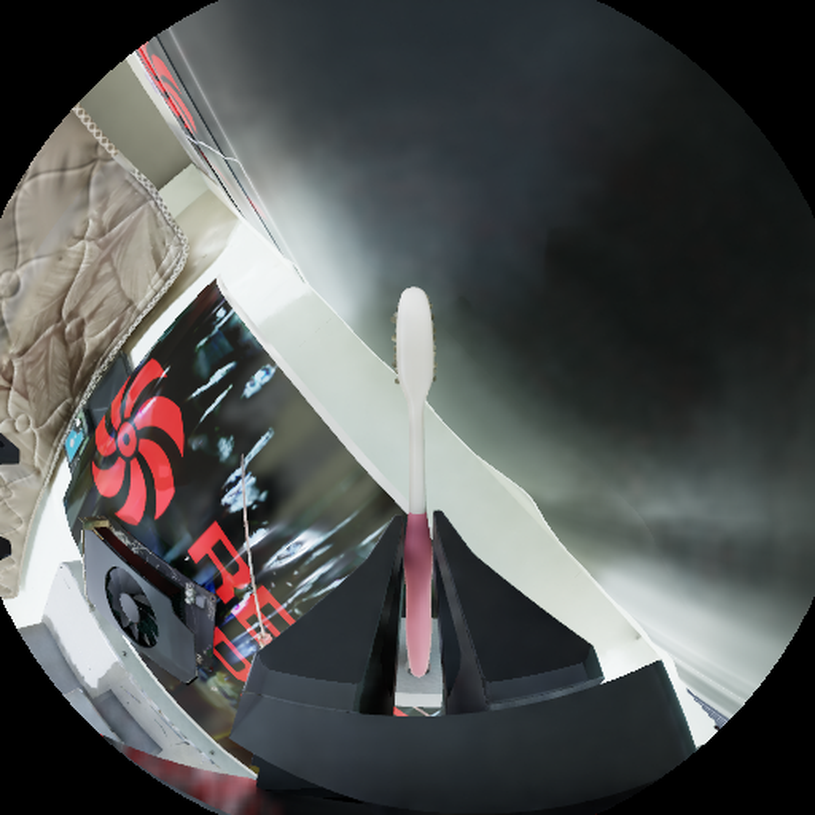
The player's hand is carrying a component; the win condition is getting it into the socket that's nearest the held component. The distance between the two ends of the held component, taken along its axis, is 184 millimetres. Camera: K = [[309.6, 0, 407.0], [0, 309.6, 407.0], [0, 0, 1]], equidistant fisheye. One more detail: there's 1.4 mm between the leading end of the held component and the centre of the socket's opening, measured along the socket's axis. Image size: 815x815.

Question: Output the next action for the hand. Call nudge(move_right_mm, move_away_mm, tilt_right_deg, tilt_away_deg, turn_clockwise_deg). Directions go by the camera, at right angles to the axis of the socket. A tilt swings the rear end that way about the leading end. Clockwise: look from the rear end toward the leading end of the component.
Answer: nudge(-0.3, 7.0, 0, -3, 0)
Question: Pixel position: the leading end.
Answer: (418, 675)
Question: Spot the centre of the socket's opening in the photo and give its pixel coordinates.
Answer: (418, 666)
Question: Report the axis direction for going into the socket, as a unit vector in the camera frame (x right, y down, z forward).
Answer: [0.03, 0.97, 0.23]
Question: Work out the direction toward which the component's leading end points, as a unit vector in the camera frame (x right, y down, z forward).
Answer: [0.02, 0.98, 0.18]
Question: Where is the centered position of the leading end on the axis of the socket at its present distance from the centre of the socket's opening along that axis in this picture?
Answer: (418, 665)
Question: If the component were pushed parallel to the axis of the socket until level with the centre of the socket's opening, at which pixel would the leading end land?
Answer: (418, 676)
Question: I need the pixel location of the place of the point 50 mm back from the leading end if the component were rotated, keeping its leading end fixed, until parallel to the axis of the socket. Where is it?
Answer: (418, 627)
